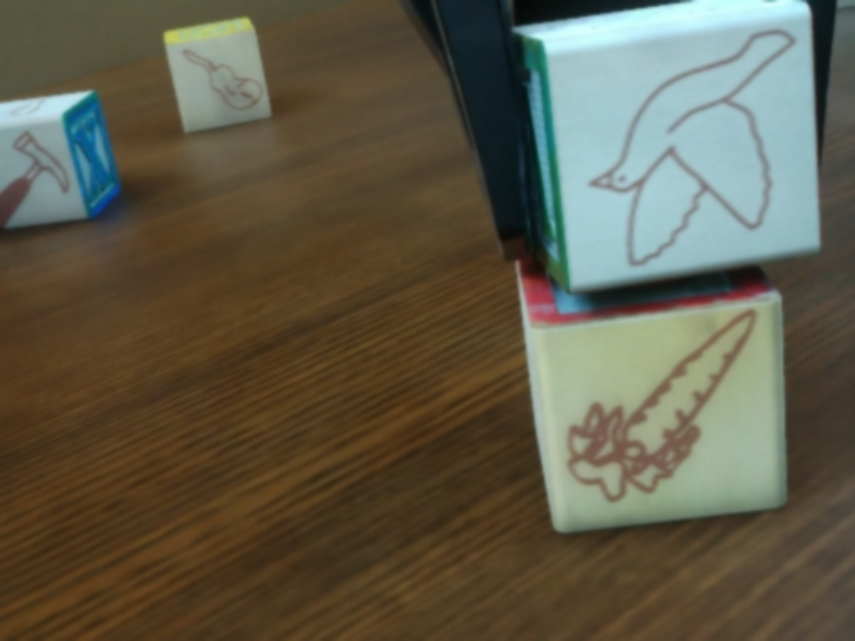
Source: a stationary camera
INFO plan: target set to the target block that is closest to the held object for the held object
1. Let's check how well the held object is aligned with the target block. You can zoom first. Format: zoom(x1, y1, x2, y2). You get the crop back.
zoom(325, 0, 855, 530)
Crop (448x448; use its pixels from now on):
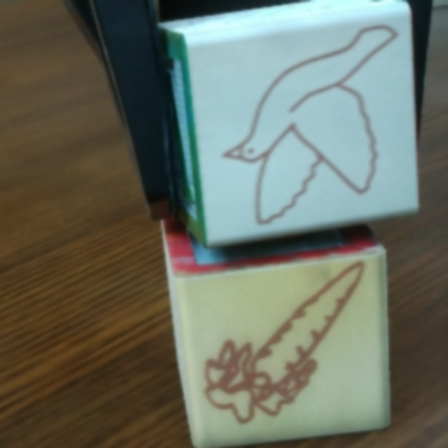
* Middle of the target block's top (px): (263, 227)
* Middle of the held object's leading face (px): (283, 211)
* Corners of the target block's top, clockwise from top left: (158, 208), (340, 184), (390, 251), (172, 279)
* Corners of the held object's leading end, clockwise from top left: (167, 205), (347, 177), (421, 218), (205, 253)
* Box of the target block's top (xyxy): [158, 184, 390, 279]
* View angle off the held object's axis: 75°
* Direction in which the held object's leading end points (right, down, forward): [0.13, 0.95, 0.29]
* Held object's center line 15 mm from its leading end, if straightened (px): (276, 116)
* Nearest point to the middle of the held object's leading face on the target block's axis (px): (262, 214)
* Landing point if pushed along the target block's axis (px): (284, 224)
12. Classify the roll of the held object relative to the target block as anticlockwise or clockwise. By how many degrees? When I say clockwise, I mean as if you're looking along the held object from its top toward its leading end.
6° anticlockwise
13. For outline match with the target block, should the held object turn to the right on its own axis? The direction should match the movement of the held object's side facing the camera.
No
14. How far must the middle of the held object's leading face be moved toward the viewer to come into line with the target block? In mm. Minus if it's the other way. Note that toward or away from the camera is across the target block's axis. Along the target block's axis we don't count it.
0.5
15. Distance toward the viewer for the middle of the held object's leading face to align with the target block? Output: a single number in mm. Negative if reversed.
0.5
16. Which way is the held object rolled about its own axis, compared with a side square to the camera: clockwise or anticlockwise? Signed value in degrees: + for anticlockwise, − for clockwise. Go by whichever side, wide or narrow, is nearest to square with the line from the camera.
15
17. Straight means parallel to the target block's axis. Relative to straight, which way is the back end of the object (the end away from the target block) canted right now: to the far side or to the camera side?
Far side
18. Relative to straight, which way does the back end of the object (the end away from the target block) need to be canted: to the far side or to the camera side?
Camera side
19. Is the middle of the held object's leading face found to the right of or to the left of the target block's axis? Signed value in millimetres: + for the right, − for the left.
3.2
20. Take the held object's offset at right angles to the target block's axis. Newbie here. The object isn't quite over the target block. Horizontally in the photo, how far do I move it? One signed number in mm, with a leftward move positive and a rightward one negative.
+3.2 mm
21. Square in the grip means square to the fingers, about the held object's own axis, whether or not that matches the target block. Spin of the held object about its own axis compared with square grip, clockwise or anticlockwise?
Anticlockwise
